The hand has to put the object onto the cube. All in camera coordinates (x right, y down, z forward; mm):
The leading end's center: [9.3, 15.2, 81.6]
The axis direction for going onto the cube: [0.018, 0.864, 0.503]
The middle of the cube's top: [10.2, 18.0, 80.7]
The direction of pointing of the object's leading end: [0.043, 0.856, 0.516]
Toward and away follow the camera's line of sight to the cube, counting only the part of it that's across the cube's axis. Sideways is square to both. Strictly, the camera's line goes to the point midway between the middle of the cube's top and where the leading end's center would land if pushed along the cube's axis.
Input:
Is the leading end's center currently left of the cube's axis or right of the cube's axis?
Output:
left

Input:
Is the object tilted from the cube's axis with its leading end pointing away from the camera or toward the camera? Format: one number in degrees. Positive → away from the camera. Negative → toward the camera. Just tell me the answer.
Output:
1

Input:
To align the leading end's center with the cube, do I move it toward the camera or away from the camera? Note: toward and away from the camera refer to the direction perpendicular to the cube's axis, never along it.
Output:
toward

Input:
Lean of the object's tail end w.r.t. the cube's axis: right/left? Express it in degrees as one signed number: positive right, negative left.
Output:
-1
